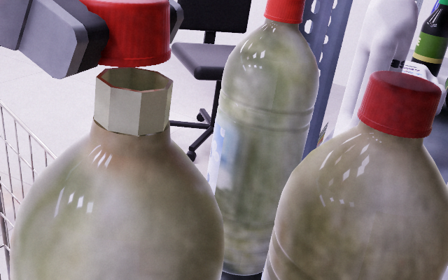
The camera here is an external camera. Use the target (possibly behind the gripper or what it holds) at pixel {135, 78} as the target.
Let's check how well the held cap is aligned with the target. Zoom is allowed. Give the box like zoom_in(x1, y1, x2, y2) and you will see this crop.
zoom_in(30, 0, 200, 170)
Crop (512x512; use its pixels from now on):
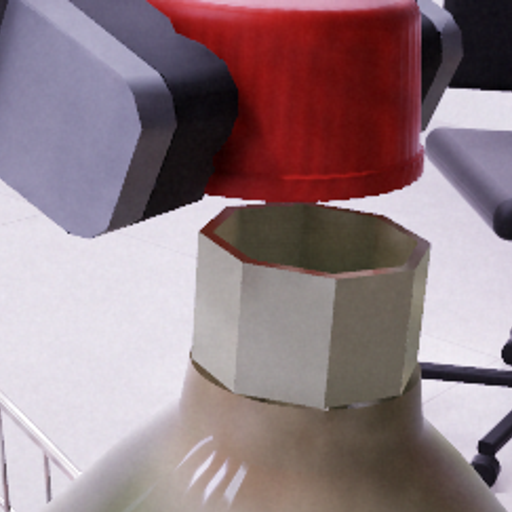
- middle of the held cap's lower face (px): (283,165)
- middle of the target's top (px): (317,237)
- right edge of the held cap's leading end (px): (424,170)
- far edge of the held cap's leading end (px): (287,133)
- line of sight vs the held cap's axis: 76°
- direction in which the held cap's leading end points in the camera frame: [-0.07, 0.92, 0.39]
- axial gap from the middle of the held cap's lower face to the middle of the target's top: 0.61 cm
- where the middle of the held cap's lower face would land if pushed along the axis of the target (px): (280,218)
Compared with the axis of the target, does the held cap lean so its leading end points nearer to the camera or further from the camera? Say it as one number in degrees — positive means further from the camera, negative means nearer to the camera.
-2
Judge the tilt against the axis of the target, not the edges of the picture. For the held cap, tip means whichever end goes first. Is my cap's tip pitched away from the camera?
No.
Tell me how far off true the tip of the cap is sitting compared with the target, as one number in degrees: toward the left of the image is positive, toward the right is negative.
-4°
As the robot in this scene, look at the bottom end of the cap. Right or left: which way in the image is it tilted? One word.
right
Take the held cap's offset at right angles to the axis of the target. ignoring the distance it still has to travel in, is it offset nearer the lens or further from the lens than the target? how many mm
further from the lens, 5.3 mm
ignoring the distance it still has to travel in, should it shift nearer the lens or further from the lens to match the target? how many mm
nearer the lens, 5.3 mm
